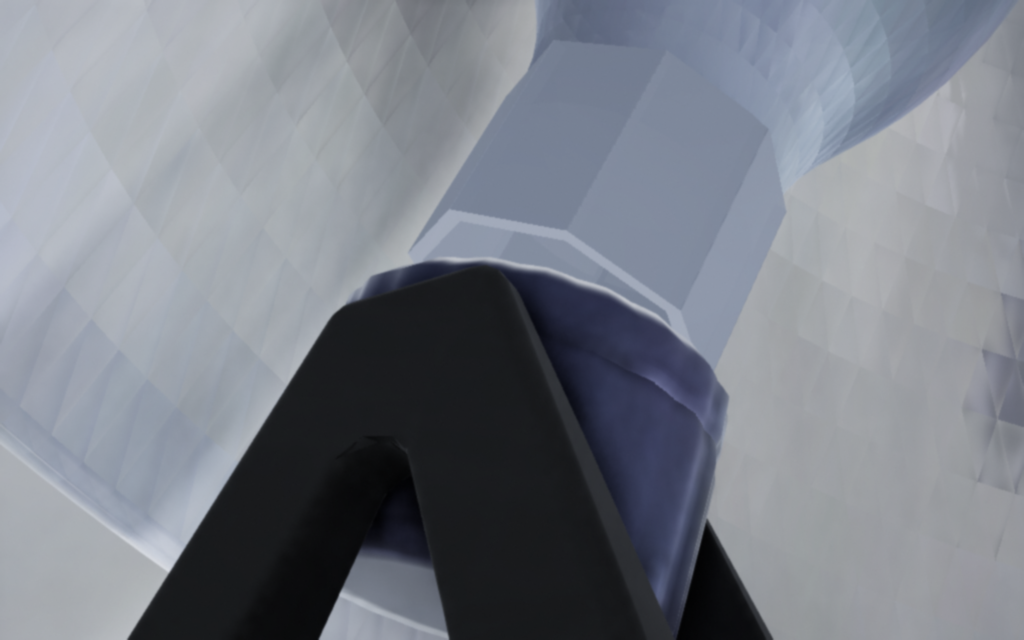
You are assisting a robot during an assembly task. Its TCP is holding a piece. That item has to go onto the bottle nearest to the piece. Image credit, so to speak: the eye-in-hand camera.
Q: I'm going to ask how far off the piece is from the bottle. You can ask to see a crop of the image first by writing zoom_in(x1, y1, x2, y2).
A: zoom_in(330, 100, 850, 620)
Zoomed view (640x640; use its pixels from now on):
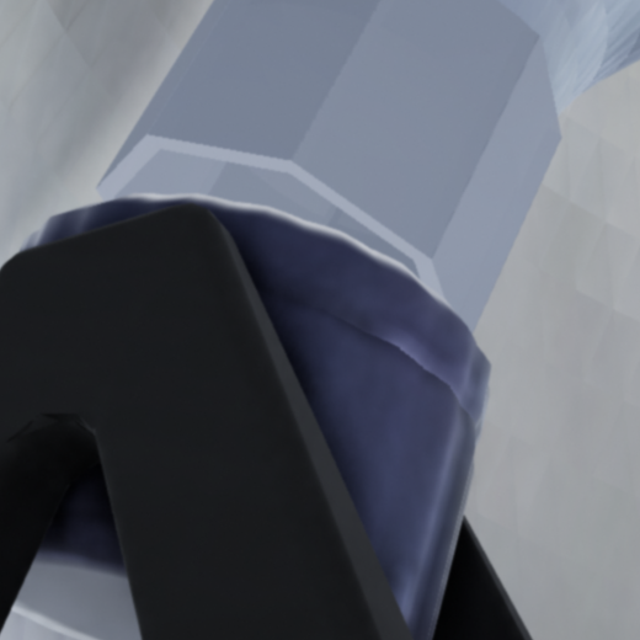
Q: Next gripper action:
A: Tilt the piece's rear end 10.5° left, pivoting on its leading end. Then guide it straight on.
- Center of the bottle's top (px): (276,270)
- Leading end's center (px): (258,306)
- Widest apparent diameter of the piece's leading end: 465 px
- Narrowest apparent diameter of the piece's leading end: 189 px
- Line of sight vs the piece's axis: 66.0°
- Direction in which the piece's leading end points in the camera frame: [0.28, -0.86, 0.42]
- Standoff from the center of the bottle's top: 3.2 mm
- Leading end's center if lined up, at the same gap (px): (258,304)
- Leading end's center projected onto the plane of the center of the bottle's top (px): (277,271)
